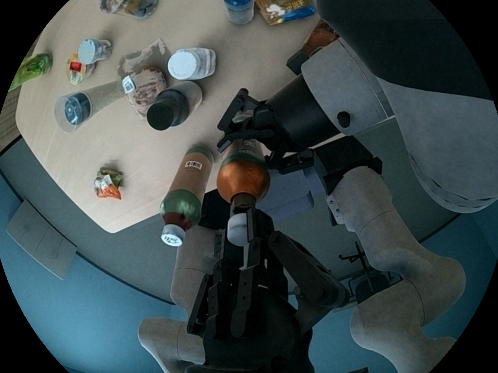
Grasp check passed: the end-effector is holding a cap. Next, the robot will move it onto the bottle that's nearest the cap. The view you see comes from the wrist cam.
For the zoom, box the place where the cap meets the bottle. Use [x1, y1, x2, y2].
[190, 150, 290, 250]
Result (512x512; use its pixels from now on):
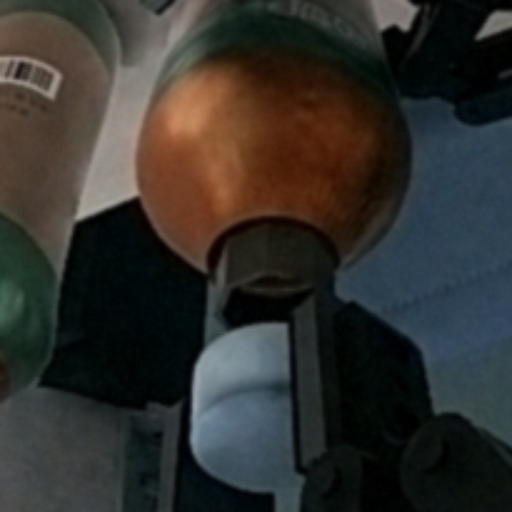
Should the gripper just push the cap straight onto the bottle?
No. Tilt the cap's tail end 4.4° away from the camera, pivoting on its leading end. Then push it straight on.
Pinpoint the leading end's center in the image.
(273, 375)
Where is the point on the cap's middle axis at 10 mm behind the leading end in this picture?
(275, 416)
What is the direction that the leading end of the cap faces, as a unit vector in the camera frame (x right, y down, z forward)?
[-0.05, -0.59, 0.81]
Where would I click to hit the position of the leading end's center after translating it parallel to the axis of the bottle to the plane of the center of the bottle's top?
(273, 312)
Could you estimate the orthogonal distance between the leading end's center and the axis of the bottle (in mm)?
0.2
